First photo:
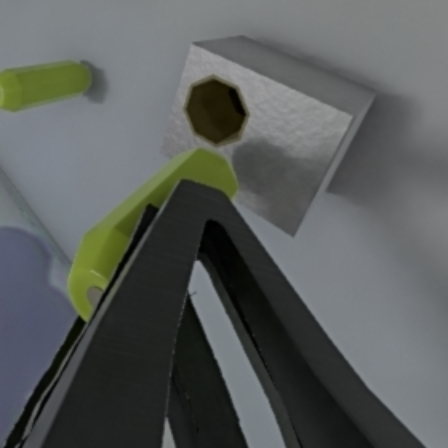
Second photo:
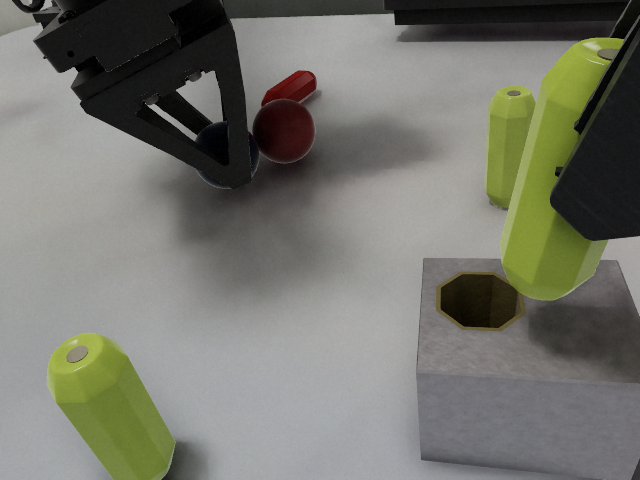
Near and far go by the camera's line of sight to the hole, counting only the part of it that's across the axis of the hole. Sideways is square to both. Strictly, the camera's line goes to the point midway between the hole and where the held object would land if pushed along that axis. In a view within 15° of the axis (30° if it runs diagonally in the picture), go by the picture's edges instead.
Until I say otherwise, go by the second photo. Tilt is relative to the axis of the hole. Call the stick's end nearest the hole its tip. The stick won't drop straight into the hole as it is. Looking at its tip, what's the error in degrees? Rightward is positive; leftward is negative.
-7.6°

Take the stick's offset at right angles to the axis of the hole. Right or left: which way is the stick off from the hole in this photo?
It's off to the right.

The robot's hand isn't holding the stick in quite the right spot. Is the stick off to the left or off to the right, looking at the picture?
It's off to the right.

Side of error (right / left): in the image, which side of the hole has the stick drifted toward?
Right

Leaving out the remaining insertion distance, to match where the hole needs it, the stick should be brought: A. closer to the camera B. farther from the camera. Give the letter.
B

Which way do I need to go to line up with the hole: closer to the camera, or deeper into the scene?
Deeper into the scene.
